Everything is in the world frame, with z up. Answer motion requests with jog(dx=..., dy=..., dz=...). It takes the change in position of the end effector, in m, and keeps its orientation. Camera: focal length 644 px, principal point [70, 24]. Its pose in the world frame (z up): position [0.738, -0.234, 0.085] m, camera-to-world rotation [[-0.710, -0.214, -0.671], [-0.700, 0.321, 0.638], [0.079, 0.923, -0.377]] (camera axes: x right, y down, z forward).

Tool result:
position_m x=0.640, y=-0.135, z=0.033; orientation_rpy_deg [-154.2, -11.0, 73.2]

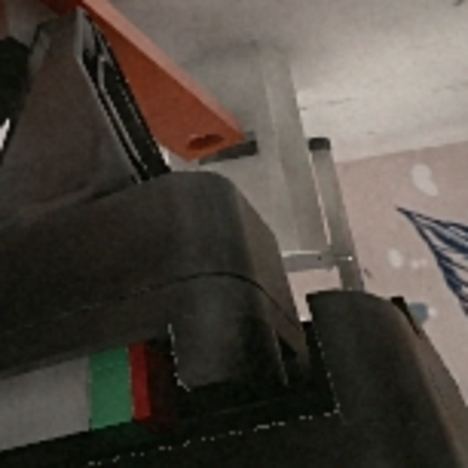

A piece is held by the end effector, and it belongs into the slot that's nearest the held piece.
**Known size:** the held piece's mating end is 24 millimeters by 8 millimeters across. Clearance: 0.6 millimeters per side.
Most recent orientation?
[-154.2, -11.0, 73.2]

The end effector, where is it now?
x=0.640, y=-0.135, z=0.033
